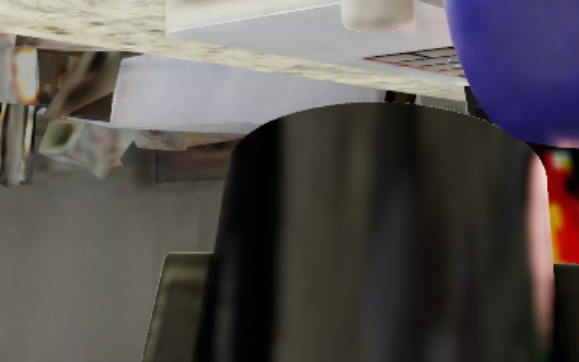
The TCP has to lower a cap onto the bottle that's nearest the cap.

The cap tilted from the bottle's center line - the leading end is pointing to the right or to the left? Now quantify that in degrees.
3.7 deg right

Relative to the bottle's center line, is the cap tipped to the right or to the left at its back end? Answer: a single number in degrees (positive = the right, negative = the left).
-3.7

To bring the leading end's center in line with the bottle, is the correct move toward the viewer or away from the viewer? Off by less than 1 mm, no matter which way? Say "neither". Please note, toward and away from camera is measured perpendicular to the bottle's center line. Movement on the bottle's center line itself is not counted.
Toward

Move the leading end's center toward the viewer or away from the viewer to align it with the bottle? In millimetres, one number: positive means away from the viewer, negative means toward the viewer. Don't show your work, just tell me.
-5.3

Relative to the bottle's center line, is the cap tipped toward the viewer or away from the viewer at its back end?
Toward

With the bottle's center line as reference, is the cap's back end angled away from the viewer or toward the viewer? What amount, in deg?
26.1 deg toward

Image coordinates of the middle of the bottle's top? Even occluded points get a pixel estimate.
(378, 27)

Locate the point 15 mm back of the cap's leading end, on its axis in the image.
(382, 273)

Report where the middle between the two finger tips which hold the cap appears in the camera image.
(380, 271)

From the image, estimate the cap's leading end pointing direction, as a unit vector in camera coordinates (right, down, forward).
[0.04, -0.79, 0.62]

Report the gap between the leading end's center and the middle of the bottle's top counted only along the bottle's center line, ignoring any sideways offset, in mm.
24.9

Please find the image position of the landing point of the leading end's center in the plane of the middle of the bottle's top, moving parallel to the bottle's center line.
(380, 32)
